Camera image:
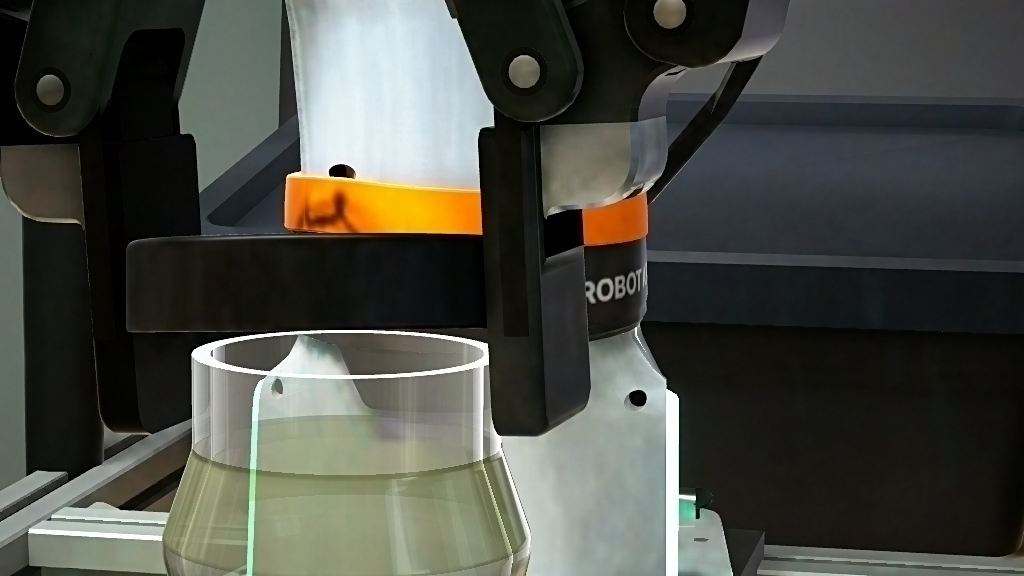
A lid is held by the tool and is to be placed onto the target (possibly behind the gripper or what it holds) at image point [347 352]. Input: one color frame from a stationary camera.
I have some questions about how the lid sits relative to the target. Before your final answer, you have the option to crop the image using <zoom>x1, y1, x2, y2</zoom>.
<zoom>50, 6, 620, 576</zoom>
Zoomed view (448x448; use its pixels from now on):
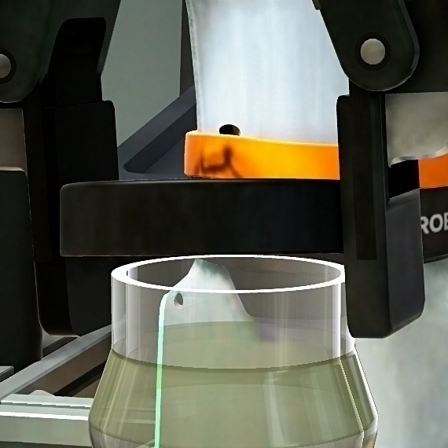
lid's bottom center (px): (216, 254)
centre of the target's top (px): (234, 272)
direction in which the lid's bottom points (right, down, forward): [0.01, 1.00, -0.01]
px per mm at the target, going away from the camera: 0.9
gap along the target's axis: 3.9 mm
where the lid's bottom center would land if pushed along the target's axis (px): (216, 278)
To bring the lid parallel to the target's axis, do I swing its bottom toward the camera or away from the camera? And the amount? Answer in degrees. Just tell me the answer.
away, 8°
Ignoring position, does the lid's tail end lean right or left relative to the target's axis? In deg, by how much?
left, 1°
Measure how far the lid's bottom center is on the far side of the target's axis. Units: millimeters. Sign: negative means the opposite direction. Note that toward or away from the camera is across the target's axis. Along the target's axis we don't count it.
-6.1
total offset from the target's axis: 6.8 mm
